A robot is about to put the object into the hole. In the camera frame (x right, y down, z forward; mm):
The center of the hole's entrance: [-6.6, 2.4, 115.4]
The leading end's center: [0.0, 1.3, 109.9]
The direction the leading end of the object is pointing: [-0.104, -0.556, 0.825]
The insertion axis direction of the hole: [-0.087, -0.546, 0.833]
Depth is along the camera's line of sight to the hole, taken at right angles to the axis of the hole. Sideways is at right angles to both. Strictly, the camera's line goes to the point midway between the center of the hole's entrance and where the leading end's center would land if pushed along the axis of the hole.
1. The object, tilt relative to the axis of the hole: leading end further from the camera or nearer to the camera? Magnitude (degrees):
1° nearer
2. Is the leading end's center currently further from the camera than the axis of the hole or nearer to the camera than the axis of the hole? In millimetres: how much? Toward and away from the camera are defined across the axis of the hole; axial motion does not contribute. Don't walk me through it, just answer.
3.5 mm nearer
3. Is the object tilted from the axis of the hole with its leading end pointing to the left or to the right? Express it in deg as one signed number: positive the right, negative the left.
-1
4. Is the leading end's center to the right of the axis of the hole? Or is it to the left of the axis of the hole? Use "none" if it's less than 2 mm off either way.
right
